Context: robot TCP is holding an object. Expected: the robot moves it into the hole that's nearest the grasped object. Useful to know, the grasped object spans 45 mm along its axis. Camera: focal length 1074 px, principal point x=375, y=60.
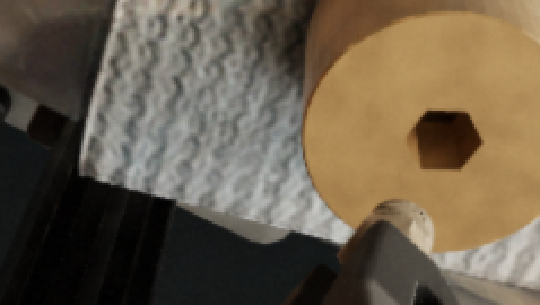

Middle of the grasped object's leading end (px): x=400, y=231
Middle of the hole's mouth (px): x=443, y=140
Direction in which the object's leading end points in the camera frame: [0.22, -0.20, 0.95]
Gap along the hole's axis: 33.9 mm
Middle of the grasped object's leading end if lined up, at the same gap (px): x=458, y=235
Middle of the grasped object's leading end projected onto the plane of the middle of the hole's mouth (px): x=392, y=136
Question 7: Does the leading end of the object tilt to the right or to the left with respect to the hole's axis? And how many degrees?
Right, 13 degrees
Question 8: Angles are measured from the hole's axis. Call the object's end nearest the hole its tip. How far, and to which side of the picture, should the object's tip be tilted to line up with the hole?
13° to the left
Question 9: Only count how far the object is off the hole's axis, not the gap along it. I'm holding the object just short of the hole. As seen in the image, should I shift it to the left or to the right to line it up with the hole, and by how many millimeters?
To the right, 11.0 mm
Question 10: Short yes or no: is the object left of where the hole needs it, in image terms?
Yes
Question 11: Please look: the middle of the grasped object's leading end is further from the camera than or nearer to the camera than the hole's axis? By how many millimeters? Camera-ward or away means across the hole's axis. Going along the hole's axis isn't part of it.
Nearer, 2.6 mm
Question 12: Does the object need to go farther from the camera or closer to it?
Farther from the camera, by 2.6 mm.
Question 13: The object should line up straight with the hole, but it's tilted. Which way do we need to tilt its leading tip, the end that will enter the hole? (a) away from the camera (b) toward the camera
b
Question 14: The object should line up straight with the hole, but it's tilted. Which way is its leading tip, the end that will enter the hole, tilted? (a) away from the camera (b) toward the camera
a
